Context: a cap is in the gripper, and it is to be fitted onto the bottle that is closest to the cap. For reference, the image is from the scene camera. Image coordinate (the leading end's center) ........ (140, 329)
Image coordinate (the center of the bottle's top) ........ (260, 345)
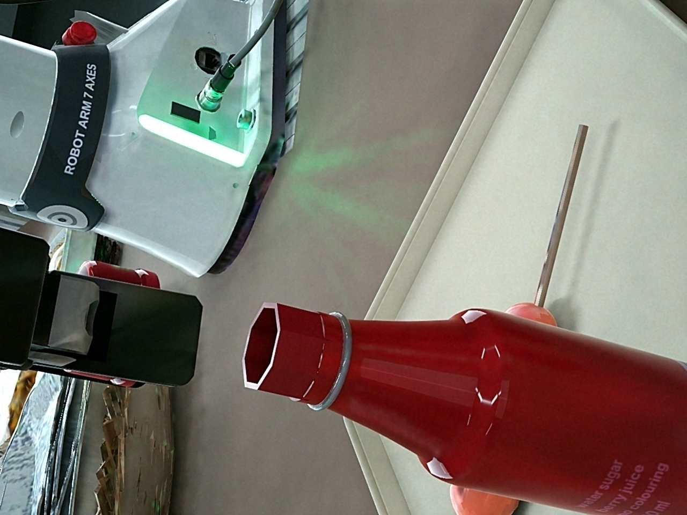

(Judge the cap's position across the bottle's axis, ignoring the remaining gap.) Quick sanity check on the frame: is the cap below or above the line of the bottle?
Below
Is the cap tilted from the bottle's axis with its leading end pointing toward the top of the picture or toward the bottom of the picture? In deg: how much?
1° up
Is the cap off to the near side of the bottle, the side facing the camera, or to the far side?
far
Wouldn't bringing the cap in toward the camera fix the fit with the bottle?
Yes
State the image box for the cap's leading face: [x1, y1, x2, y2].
[120, 271, 160, 386]
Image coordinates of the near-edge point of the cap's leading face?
(155, 333)
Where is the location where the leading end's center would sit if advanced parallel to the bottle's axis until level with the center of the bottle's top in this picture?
(253, 355)
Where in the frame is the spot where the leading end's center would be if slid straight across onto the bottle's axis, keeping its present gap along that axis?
(146, 318)
